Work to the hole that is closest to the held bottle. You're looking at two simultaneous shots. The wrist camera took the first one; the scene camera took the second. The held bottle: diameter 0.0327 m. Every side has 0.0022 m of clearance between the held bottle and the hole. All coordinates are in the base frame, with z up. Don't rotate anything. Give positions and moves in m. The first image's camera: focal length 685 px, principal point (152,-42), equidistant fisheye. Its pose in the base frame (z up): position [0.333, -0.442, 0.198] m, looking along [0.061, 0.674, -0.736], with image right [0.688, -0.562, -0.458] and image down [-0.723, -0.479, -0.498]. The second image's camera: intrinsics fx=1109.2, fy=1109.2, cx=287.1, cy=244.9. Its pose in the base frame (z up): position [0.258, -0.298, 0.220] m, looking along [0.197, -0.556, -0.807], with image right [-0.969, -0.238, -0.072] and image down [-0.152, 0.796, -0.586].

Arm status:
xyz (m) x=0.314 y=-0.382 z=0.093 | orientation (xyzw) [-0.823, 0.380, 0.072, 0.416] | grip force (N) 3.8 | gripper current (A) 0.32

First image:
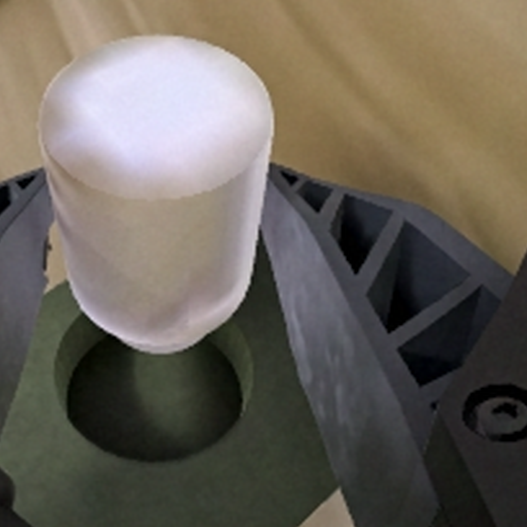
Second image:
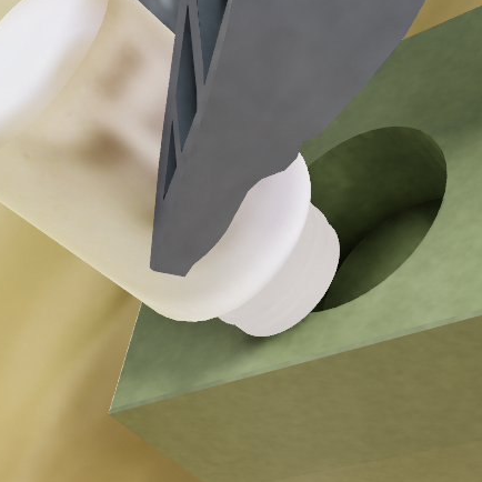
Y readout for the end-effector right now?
-0.382
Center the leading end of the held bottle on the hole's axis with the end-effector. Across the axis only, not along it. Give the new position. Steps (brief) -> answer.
Now at x=0.314 y=-0.382 z=0.093
Move by x=-0.008 y=-0.011 z=0.005
x: 0.314 - 0.008 = 0.306
y: -0.382 - 0.011 = -0.393
z: 0.093 + 0.005 = 0.098
Answer: x=0.306 y=-0.393 z=0.098
